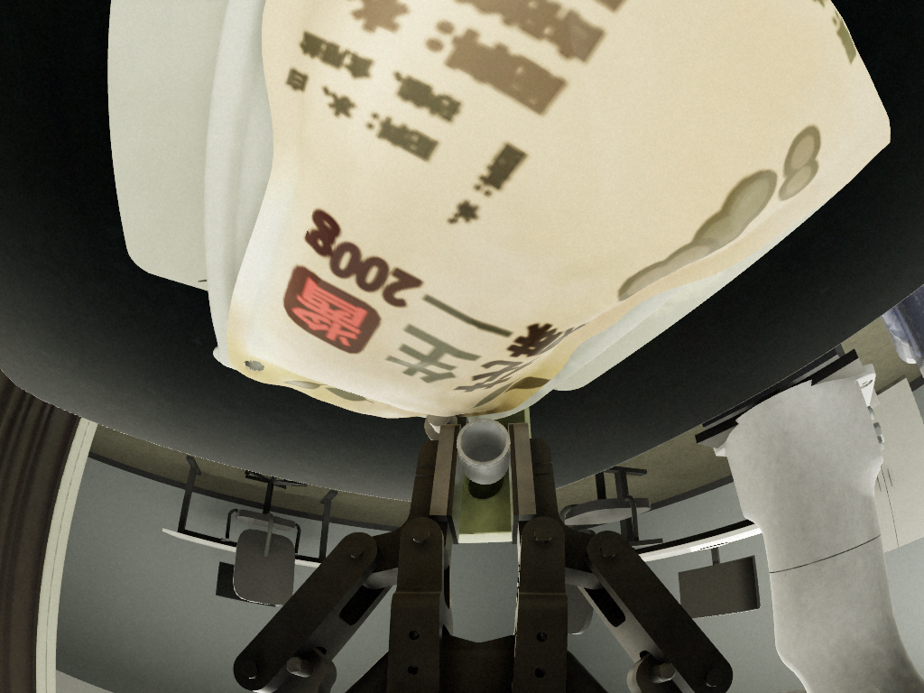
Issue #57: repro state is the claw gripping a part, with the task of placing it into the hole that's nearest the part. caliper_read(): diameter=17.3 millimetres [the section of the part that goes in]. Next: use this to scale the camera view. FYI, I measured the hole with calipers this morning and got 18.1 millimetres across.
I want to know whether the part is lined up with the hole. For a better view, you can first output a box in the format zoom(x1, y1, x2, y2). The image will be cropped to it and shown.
zoom(430, 390, 570, 530)
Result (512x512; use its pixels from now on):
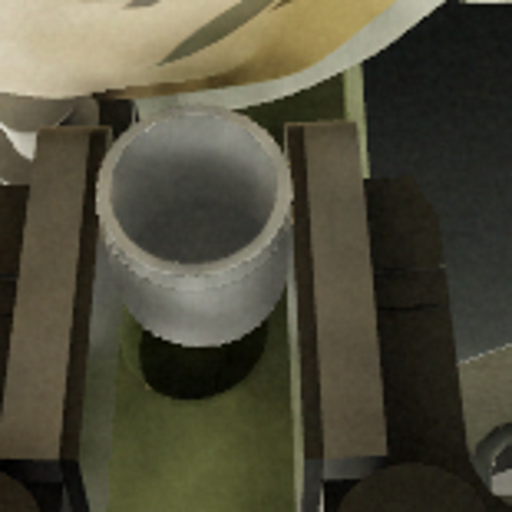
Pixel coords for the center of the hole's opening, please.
(193, 326)
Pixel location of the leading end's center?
(202, 271)
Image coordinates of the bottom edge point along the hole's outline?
(194, 400)
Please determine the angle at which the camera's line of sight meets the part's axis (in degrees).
23
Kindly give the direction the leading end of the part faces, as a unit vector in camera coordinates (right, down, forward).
[0.09, 0.64, 0.76]
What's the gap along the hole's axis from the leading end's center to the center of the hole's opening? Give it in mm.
30 mm
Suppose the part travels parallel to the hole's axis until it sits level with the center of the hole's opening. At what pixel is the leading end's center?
(248, 345)
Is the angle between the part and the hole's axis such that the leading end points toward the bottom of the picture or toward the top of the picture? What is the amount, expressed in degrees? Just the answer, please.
6° down
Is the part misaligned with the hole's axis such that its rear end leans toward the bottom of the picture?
No
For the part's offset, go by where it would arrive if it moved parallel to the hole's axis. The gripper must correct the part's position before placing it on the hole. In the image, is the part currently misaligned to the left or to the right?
To the right
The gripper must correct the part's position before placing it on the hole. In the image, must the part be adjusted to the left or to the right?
To the left
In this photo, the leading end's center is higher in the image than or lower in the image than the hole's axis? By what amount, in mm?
3 mm lower
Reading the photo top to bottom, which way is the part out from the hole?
Toward the bottom
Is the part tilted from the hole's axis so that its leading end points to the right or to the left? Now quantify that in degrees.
8° left
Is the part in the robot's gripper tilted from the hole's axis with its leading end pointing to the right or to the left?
Left
